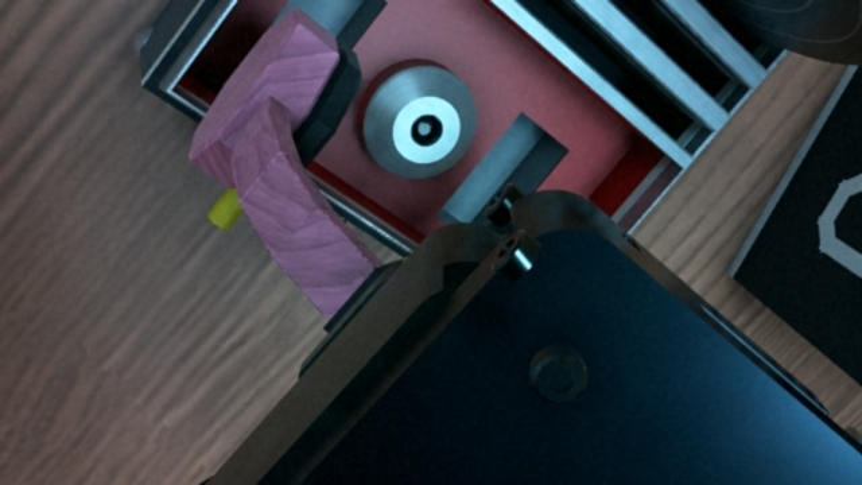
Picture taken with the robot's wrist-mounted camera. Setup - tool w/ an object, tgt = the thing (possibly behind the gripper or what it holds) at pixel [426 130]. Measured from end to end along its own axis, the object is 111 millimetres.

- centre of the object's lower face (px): (397, 173)
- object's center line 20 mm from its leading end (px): (404, 199)
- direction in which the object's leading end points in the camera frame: [-0.14, -0.42, 0.90]
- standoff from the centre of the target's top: 26.8 mm
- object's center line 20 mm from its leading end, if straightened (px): (414, 199)

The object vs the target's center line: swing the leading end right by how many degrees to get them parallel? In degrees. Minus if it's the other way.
-8

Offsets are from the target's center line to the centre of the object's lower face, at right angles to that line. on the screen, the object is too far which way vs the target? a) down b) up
a

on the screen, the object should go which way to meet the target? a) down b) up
b
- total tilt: 8°
